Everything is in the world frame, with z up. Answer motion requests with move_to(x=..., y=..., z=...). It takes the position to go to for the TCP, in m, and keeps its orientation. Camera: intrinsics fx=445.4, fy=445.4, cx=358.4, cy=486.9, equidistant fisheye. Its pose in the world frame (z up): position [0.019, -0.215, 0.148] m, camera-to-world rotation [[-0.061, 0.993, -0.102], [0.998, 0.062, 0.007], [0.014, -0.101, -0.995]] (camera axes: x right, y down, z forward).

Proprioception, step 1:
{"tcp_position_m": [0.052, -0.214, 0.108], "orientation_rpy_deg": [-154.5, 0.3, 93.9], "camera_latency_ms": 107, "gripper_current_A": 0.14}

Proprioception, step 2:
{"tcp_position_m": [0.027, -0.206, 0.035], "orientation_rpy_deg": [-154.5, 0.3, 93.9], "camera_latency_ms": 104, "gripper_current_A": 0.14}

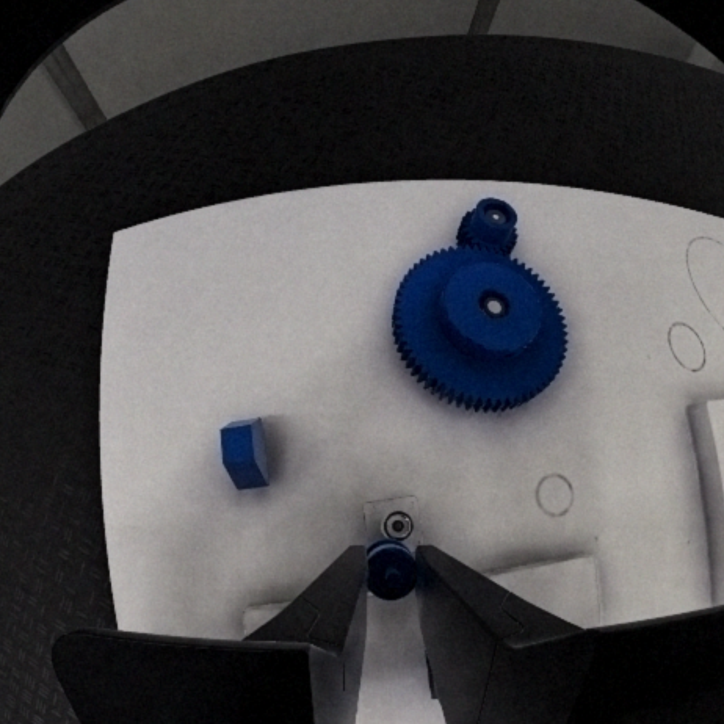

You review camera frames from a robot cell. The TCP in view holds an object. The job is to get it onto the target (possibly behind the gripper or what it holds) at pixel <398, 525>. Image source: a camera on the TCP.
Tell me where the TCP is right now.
[0.027, -0.206, 0.035]

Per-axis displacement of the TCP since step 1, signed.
[-0.025, 0.008, -0.073]

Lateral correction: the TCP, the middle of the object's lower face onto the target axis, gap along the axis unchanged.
move_to(x=0.016, y=-0.203, z=0.035)

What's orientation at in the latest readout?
[-154.5, 0.3, 93.9]
